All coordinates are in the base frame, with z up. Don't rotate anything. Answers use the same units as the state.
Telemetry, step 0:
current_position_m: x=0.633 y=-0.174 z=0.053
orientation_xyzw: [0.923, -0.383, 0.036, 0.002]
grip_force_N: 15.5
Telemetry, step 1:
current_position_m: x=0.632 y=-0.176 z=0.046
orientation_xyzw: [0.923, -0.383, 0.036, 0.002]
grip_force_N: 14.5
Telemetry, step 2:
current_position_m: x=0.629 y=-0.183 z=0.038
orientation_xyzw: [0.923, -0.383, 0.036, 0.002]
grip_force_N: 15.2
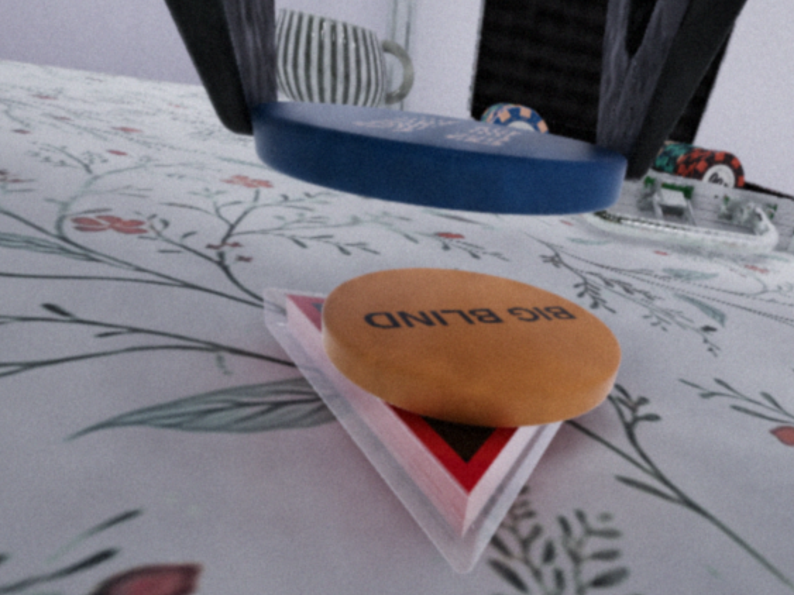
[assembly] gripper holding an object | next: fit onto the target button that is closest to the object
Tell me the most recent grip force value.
15.2 N
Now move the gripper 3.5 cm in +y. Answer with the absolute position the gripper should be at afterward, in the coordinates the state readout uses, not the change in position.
x=0.629 y=-0.148 z=0.038
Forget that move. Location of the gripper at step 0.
x=0.633 y=-0.174 z=0.053
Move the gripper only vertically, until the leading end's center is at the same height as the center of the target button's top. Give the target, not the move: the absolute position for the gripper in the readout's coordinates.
x=0.629 y=-0.183 z=0.017
